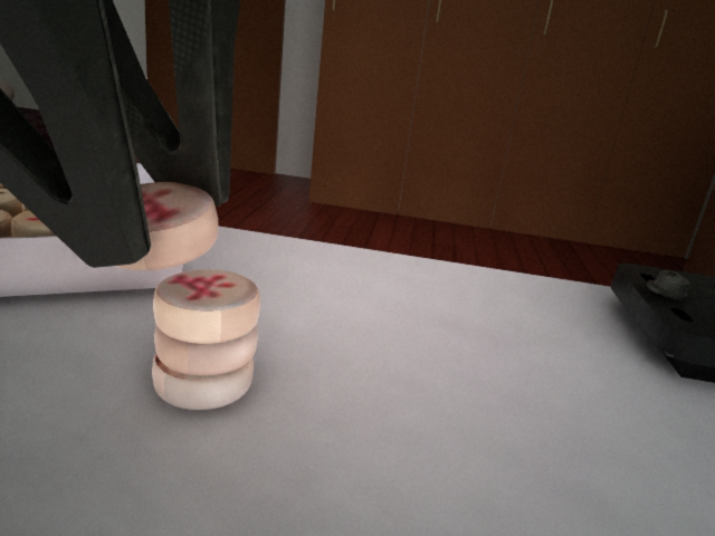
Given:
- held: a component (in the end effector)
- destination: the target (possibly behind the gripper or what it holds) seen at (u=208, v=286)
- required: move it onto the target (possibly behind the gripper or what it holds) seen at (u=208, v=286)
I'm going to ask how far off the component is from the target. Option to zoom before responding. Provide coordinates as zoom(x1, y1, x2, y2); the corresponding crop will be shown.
zoom(0, 50, 420, 470)
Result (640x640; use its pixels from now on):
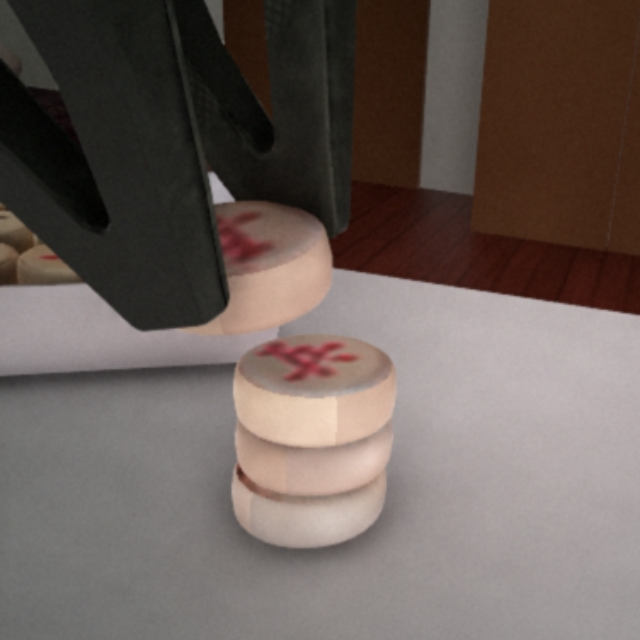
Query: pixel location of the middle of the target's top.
[317, 360]
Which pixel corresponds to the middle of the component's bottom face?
[242, 294]
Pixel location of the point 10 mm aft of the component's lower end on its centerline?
[231, 232]
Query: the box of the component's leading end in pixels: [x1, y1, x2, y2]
[148, 254, 332, 341]
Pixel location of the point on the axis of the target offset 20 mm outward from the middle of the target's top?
[318, 246]
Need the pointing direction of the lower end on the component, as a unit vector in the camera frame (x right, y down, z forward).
[-0.02, 0.85, 0.53]
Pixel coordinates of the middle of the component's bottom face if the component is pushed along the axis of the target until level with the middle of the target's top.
[245, 386]
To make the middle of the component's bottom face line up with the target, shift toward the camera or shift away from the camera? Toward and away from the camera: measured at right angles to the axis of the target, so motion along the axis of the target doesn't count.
away
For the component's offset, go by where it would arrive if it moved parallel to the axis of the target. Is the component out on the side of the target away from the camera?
No
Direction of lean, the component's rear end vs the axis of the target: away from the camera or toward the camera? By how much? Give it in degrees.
8° toward
